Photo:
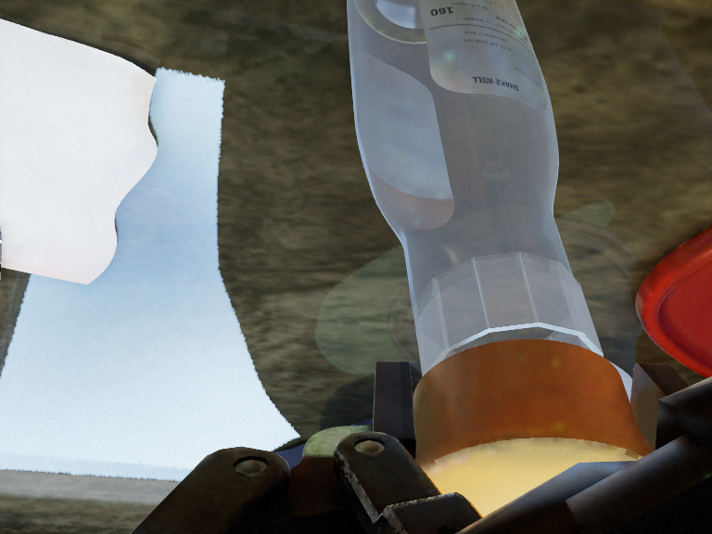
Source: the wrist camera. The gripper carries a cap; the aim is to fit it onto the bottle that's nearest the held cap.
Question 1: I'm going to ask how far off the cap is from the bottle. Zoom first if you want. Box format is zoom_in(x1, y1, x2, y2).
zoom_in(320, 154, 700, 534)
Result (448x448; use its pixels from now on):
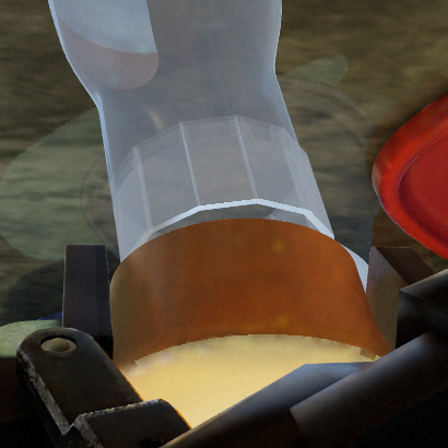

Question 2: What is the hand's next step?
Swing the cap's rear end 5° right, pivoting on its leading end. Move the cap 1.7 mm to the far side. Then push it straight on.
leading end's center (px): (231, 288)
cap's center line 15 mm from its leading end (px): (241, 363)
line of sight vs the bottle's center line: 57°
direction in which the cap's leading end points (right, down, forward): [0.03, -0.76, 0.66]
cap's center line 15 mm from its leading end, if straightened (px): (248, 361)
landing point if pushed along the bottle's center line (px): (225, 259)
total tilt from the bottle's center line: 5°
